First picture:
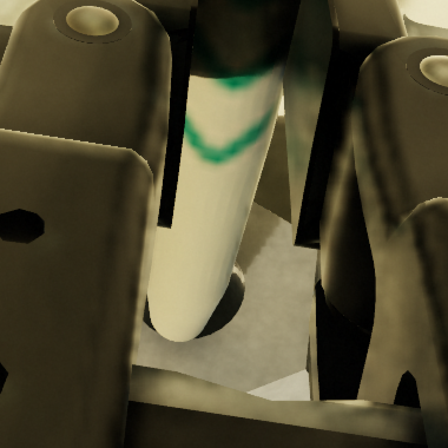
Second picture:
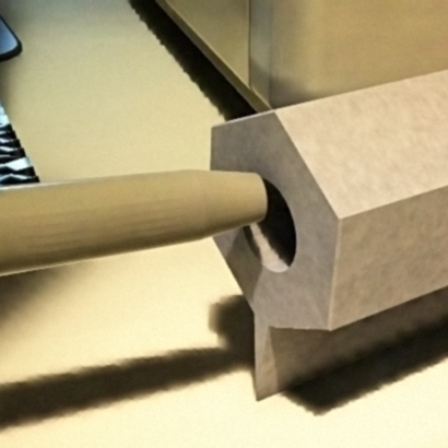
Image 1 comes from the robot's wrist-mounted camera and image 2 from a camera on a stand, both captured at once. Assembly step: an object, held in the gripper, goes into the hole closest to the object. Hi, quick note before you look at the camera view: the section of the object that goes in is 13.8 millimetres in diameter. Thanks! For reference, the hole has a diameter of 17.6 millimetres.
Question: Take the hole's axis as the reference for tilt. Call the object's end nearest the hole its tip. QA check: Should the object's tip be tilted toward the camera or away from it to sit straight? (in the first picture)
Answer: The tip should be tilted 5° toward the camera.

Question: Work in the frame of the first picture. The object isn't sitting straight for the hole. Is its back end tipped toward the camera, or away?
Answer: Toward

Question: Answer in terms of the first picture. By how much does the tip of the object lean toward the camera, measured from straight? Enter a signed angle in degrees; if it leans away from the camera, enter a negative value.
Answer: -5°

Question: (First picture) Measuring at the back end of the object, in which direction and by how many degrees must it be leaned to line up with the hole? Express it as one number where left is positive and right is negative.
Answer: +12°

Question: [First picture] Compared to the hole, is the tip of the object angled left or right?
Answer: Left.

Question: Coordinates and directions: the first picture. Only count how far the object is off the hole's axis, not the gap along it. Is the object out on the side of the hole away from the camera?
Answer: No

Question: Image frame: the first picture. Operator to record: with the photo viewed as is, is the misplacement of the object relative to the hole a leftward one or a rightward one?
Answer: Leftward

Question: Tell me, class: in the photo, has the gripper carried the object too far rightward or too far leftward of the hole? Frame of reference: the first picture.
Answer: It has carried it too far leftward.
